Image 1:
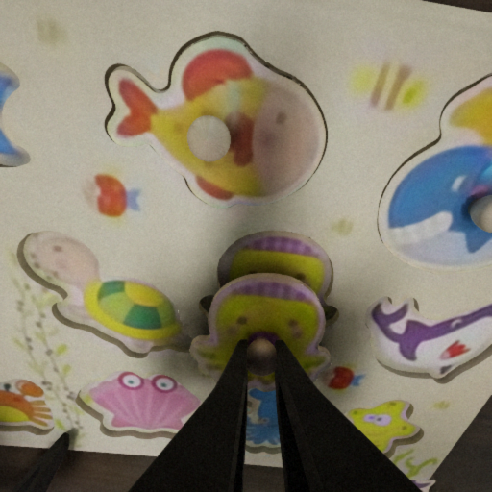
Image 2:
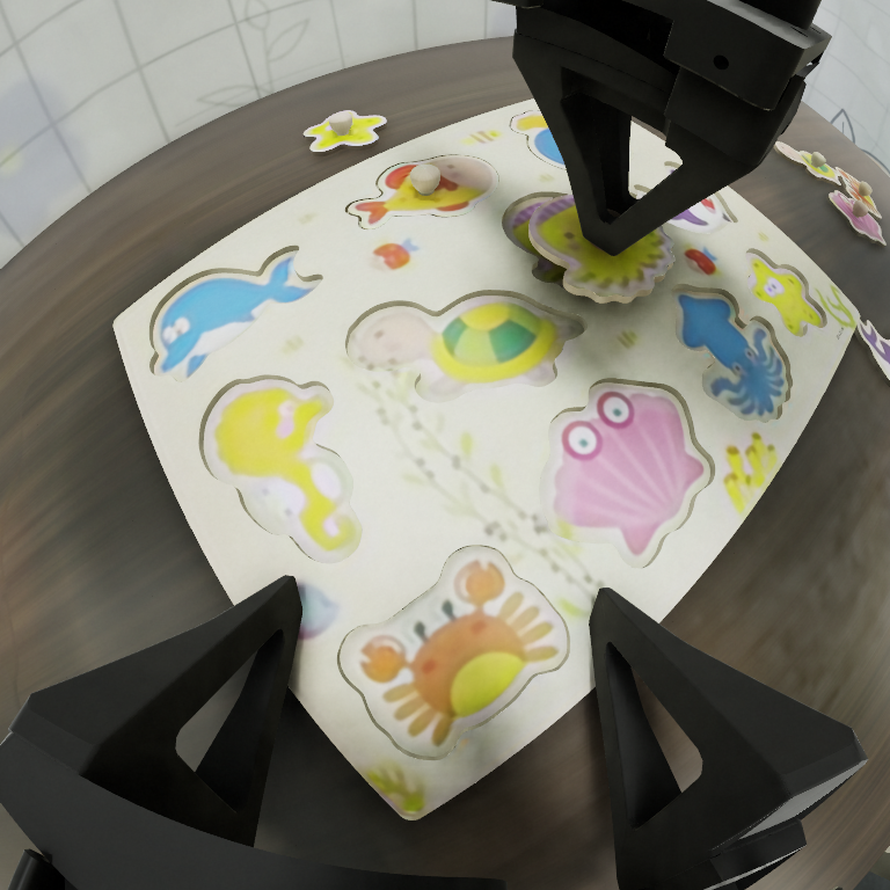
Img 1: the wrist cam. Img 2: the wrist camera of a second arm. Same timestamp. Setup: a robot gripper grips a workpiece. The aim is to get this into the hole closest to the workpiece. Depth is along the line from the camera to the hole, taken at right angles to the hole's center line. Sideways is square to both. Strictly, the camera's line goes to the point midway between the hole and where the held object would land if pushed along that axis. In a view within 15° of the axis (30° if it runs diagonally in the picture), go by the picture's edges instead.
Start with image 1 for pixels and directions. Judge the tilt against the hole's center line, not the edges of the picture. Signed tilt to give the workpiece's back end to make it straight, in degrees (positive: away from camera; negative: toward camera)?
+4°
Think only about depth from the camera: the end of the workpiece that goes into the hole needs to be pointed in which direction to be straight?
Toward the camera
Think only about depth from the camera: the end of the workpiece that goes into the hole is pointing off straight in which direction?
Away from the camera
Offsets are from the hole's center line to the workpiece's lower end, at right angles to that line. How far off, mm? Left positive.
5.8 mm
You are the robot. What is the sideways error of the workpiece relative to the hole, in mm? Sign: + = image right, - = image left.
-5.8 mm
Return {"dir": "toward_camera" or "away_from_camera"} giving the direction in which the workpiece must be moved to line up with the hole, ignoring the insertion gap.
{"dir": "toward_camera"}
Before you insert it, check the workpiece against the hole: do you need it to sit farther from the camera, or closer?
Closer
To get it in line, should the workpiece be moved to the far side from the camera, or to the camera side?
To the camera side, 13.7 mm.
